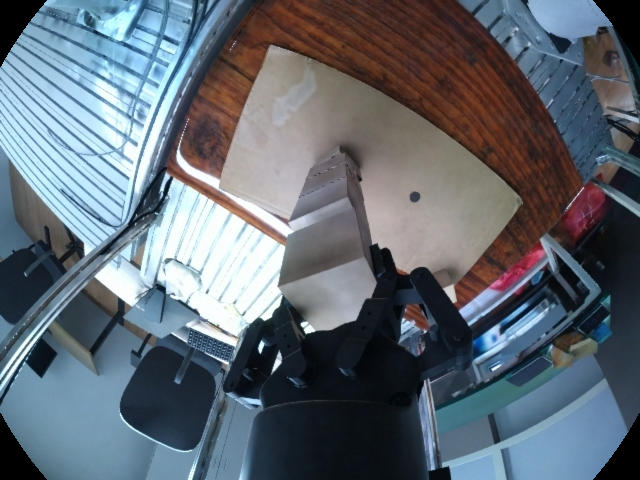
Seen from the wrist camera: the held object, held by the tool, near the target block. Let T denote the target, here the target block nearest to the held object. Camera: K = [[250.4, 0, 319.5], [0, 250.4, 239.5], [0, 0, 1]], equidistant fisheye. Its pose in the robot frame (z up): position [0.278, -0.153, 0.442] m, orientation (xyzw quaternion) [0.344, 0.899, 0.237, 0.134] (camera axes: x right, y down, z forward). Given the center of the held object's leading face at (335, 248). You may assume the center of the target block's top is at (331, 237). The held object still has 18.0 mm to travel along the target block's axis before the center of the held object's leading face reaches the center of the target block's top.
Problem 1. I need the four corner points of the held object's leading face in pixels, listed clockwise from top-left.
(287, 234), (355, 206), (379, 261), (319, 282)

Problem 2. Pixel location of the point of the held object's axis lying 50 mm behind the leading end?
(338, 292)

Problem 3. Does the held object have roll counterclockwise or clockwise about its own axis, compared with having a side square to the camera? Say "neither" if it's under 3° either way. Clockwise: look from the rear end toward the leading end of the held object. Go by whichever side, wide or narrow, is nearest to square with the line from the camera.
Counterclockwise

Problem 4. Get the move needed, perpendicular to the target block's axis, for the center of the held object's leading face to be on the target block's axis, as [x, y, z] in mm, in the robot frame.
[2.8, -2.4, 0.0]

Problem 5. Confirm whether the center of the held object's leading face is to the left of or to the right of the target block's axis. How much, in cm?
Right, 0.4 cm

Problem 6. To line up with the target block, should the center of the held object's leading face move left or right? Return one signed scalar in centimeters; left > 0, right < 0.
0.4

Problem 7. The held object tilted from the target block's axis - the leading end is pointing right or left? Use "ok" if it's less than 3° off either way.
Left

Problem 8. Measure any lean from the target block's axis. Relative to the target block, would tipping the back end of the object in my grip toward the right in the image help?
No

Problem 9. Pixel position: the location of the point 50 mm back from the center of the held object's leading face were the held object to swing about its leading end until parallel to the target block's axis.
(333, 288)

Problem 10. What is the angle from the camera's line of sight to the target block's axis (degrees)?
30.8°

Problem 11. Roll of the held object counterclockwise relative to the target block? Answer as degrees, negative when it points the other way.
-1.3

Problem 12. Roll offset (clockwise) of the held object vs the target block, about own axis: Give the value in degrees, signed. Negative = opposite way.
1.3

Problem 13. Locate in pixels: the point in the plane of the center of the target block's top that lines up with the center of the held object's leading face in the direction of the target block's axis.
(336, 237)

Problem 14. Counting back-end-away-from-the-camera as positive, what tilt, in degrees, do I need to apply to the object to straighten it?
-4.1 degrees

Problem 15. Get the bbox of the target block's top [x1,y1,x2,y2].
[287, 196, 374, 272]

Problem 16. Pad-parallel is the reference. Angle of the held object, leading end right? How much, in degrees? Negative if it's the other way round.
-0.3

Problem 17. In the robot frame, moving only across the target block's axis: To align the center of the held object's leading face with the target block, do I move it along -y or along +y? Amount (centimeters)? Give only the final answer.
-y, 0.2 cm
